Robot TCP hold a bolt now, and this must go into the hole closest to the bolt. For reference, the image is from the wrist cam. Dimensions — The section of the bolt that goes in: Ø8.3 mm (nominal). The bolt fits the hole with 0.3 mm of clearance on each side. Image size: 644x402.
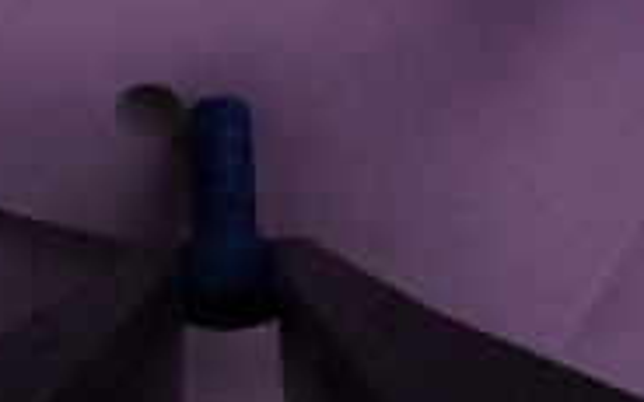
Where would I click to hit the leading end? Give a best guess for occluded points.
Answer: (220, 111)
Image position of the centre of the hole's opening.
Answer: (148, 112)
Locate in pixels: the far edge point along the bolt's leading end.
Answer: (219, 126)
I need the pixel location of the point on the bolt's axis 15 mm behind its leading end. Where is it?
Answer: (226, 212)
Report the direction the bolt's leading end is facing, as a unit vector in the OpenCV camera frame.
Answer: [-0.05, -0.79, 0.61]
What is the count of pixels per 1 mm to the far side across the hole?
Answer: 6.1
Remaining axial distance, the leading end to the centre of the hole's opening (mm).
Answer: 3.2 mm
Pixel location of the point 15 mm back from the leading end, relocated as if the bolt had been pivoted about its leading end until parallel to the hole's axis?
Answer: (223, 178)
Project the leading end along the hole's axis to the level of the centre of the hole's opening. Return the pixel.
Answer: (219, 97)
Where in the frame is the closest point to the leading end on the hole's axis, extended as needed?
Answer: (147, 125)
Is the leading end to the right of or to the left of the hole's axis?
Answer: Right
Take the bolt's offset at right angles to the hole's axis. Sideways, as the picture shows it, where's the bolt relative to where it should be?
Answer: Too far right
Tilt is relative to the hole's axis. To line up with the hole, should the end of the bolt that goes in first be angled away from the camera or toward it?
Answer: away
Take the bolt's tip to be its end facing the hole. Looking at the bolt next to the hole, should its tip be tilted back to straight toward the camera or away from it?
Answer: Its tip should be tilted back away from the camera.
